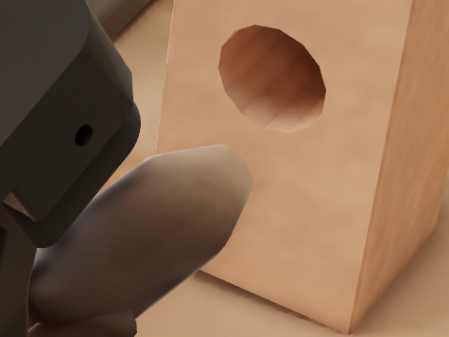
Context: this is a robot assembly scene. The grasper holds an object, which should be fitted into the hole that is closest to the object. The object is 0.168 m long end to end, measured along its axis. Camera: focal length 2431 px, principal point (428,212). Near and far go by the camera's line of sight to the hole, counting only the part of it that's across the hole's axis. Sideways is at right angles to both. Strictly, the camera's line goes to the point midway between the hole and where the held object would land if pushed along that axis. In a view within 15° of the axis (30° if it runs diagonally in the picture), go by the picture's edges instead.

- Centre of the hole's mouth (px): (271,79)
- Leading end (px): (231,168)
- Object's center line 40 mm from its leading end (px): (41,317)
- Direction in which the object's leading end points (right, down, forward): [0.63, -0.54, 0.55]
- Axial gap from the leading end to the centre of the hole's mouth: 30.1 mm
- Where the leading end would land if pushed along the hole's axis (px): (320,79)

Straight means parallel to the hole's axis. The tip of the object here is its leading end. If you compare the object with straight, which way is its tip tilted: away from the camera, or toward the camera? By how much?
Toward the camera, 17 degrees

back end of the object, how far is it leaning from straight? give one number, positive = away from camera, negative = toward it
+17°

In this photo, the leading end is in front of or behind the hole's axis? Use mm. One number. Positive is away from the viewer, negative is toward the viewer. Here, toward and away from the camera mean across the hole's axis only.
-7.4
